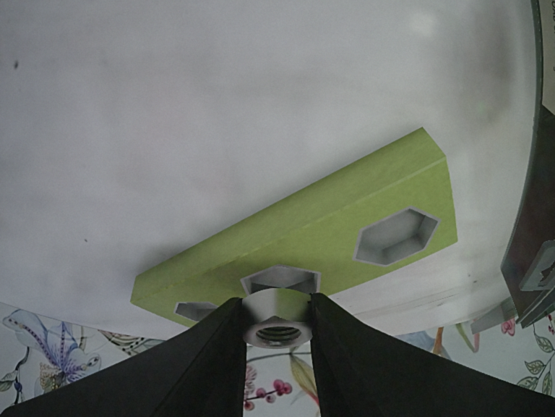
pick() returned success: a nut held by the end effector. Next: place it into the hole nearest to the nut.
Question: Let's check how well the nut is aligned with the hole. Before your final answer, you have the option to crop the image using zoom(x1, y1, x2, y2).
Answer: zoom(180, 210, 360, 390)
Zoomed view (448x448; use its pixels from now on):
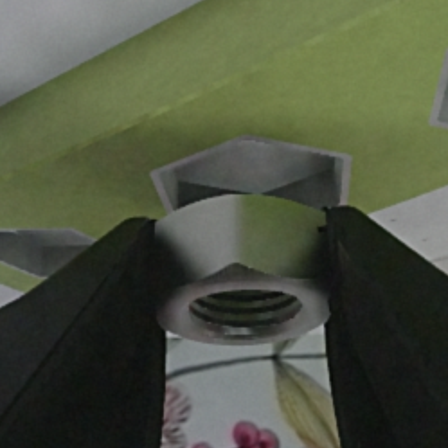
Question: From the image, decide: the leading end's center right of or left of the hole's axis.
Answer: Left
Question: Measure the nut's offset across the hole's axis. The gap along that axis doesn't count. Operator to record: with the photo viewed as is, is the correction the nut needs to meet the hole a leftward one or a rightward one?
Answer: Rightward
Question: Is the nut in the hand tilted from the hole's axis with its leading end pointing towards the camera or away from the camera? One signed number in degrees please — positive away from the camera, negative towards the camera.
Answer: 7
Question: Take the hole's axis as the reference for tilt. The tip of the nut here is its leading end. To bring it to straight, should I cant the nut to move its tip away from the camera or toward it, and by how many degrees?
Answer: Tip toward the camera, 7°
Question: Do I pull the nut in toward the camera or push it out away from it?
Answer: Push it out away from the camera, 8.5 mm.
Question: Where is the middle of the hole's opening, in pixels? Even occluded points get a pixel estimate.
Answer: (254,190)
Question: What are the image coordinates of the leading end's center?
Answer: (241,237)
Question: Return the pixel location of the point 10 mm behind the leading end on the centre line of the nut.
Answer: (244,302)
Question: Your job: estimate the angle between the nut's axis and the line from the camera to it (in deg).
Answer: 61 degrees
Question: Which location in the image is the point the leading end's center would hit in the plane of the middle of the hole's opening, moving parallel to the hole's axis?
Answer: (236,166)
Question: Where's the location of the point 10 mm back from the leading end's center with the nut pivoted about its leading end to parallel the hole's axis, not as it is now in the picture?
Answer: (245,305)
